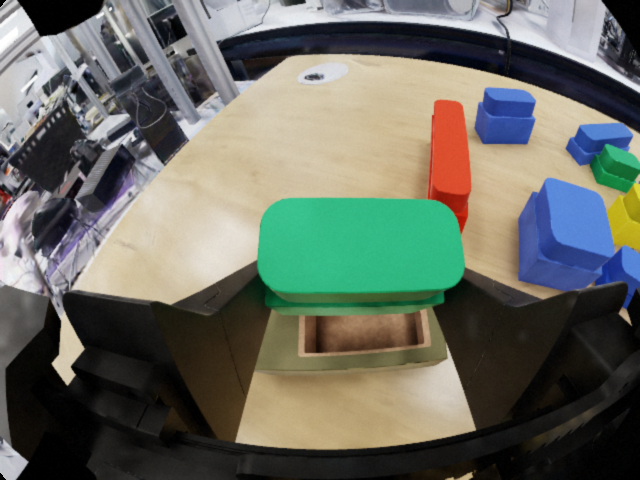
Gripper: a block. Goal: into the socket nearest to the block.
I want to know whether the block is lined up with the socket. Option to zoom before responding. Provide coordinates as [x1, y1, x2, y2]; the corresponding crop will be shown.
[220, 130, 500, 410]
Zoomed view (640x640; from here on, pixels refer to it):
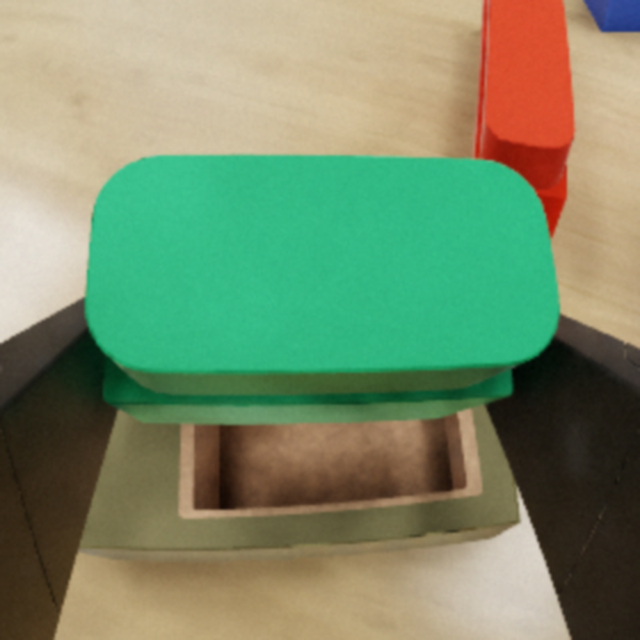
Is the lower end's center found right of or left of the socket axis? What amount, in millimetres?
left, 0.6 mm
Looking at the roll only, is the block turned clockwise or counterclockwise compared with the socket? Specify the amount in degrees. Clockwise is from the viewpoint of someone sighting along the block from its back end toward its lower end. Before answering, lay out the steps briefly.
Across its lower end, its midline runs from (142, 349) to (436, 346)
Matched to the socket, that would run from (142, 353) to (436, 341)
So it's rolled about 2° clockwise
Final answer: clockwise, 2°
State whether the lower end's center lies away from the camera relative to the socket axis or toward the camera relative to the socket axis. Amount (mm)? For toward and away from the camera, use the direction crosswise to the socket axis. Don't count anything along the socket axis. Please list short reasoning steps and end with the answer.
Lower end at (292, 349), socket at (324, 433)
Gap along the axis ≈ 33.2 mm
Pushed straight in, it lands at (310, 398)
Its miss has a component of 37.9 px away from the camera
Scale that way ≈ 3.7 px/mm
Offset = 37.9 / 3.7 = 10.2 mm
Final answer: away, 10.2 mm
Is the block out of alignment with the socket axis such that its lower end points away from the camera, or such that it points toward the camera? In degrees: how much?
away, 15°
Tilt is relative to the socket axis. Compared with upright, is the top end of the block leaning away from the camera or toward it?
toward
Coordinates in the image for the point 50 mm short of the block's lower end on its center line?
(324, 277)
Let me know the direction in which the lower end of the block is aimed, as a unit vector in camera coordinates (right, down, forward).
[0.01, 0.34, 0.94]
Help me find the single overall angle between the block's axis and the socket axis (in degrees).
17°
